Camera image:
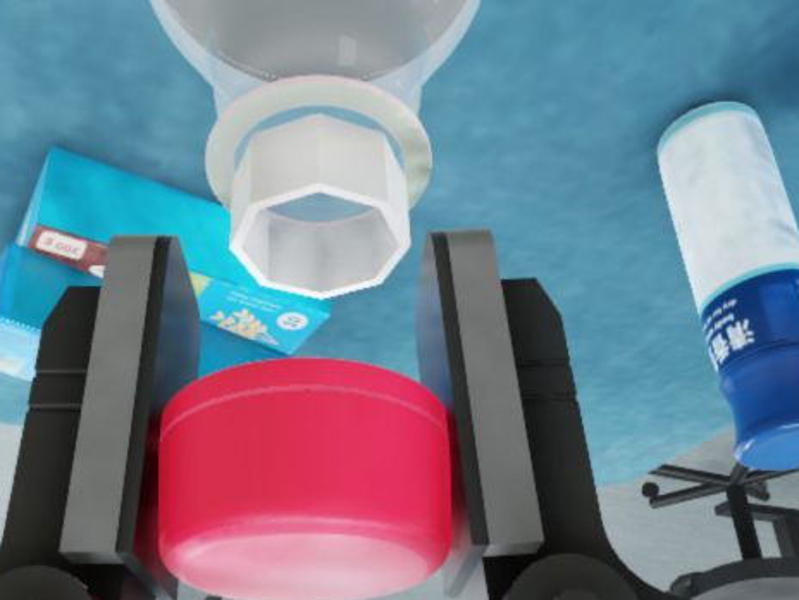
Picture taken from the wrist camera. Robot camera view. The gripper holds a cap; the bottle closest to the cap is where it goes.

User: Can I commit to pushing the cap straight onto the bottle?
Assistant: No. Move the cap 2.0 mm to the right and 11.8 mm away from the viewer. Then slide it straight on.
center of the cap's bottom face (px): (305, 428)
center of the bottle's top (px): (320, 246)
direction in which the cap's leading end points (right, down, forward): [-0.03, -0.89, 0.45]
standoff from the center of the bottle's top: 34.0 mm
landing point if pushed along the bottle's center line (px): (304, 187)
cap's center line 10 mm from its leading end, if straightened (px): (305, 516)
